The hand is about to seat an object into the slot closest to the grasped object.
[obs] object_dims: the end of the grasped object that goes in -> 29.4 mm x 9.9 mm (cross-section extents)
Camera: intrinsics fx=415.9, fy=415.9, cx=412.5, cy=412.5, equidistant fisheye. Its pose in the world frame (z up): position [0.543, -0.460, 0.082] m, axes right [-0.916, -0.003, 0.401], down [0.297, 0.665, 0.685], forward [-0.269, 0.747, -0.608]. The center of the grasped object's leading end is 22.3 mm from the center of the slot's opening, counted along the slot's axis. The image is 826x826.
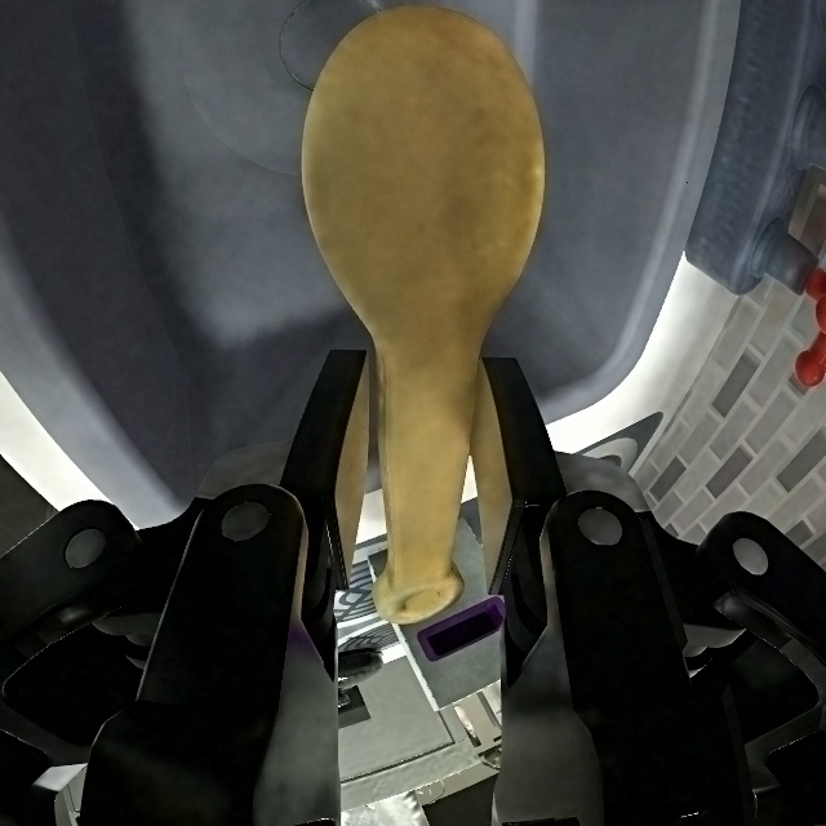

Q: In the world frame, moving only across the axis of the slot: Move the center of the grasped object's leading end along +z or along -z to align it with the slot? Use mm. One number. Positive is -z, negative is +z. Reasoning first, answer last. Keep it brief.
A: Move right ≈ 19.4 mm, along [-0.92, 0.00, 0.40]
Move toward the bottom of the picture ≈ 1.8 mm, along [0.40, 0.00, 0.92]
z: 19.4 × 0.4 + 1.8 × 0.92 = 9.4 mm
=> -9.4

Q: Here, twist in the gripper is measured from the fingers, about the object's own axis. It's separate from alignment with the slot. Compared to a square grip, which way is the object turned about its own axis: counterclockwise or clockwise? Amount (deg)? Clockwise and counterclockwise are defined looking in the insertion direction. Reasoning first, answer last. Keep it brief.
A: Across its leading end, its midline runs from [399, 616] to [434, 607]
Square in the fingers, that would run from [399, 611] to [435, 611]
So it's rolled about 18° counterclockwise
=> counterclockwise, 18°

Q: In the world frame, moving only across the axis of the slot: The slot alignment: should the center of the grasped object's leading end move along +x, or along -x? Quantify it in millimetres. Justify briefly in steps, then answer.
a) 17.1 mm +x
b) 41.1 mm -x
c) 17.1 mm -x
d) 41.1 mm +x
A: Move right ≈ 19.4 mm, along [-0.92, 0.00, 0.40]
Move toward the bottom of the picture ≈ 1.8 mm, along [0.40, 0.00, 0.92]
x: 19.4 × -0.92 + 1.8 × 0.4 = -17.1 mm
=> c

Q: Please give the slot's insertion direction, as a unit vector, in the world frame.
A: [0.00, 1.00, 0.00]

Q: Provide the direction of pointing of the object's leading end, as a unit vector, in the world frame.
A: [0.11, 0.97, 0.22]

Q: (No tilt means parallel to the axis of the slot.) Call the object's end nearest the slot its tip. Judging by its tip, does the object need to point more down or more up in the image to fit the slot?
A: up

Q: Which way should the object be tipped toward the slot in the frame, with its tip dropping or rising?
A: rising

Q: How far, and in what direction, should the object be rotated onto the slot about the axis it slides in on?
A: 7 degrees counterclockwise

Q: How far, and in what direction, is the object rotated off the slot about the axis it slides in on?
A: 7 degrees clockwise

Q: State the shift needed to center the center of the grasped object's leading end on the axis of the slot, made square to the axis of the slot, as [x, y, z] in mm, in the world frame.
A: [-17.1, 0.0, 9.5]

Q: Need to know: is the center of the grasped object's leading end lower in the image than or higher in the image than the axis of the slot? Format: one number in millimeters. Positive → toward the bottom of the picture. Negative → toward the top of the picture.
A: -1.8

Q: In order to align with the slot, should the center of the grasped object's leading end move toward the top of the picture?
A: no

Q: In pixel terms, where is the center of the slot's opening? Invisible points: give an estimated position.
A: [465, 628]

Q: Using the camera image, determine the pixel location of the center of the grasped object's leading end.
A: [417, 611]

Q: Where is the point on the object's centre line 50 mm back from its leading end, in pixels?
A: [421, 520]

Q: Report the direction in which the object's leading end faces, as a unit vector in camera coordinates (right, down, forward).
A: [-0.01, 0.83, 0.56]

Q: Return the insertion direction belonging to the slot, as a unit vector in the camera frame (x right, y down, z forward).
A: [0.00, 0.66, 0.75]

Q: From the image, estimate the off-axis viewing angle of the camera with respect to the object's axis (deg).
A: 28°

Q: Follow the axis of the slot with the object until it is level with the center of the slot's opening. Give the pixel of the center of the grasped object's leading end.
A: [416, 625]

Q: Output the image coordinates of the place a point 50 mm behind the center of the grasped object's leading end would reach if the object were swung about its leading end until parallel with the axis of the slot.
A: [420, 561]
